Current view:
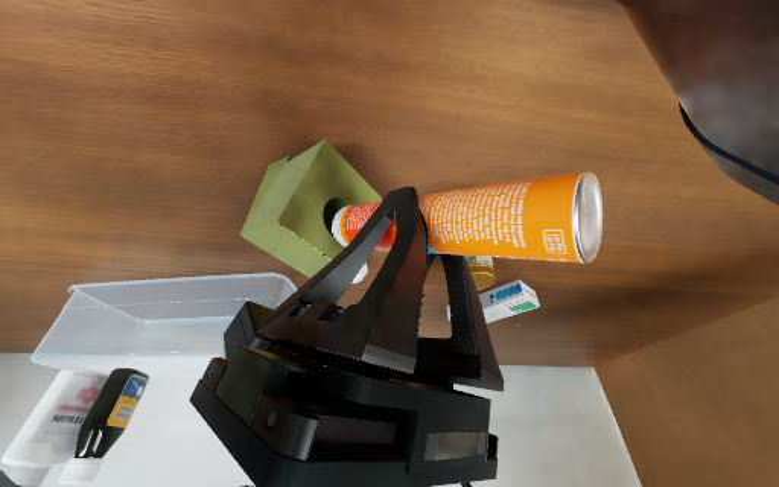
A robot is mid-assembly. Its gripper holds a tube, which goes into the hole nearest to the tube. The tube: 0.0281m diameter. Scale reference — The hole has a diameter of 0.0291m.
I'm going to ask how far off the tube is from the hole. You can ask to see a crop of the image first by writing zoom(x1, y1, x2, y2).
zoom(300, 150, 510, 360)
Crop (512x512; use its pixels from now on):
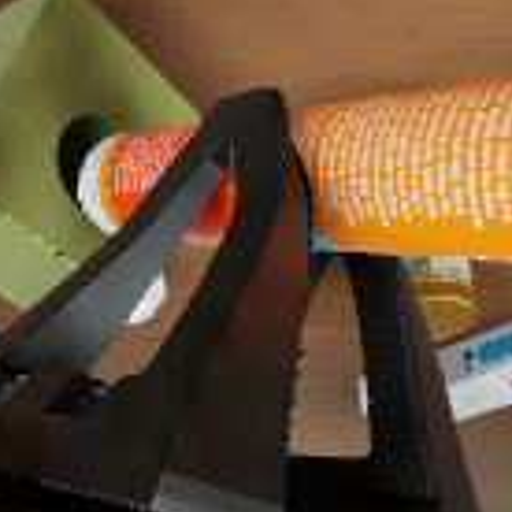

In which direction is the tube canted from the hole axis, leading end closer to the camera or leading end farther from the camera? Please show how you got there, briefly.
Leading end at (123, 186)
50 mm back along its center line: (253, 180)
If it were straight, that would be at (273, 149)
The difference has a component of 23.1 px closer to the camera
At about 2.69 px/mm, that's 23.1 / 2.69 = 8.6 mm
Its back end leans asin(8.6 / 50) = 10° that way, so its leading end points farther from the camera
Answer: Farther

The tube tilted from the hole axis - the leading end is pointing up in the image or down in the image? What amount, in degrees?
Up, 6°

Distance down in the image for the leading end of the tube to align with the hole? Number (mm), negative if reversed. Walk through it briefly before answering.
Leading end at (123, 186), hole at (100, 165)
Gap along the axis ≈ 7.1 mm
Pushed straight in, it lands at (106, 190)
Its miss has a component of 25.0 px down in the image
Scale that way ≈ 3.65 px/mm
Offset = 25.0 / 3.65 = 6.8 mm
Answer: -6.8

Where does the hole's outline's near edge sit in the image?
(59, 176)

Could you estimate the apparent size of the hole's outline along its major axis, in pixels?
107 px

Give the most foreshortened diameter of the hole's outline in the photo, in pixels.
80 px

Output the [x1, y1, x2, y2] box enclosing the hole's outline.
[56, 113, 140, 218]

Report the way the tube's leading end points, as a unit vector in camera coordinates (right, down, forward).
[-0.66, -0.02, 0.75]

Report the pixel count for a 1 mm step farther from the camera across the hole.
2.8
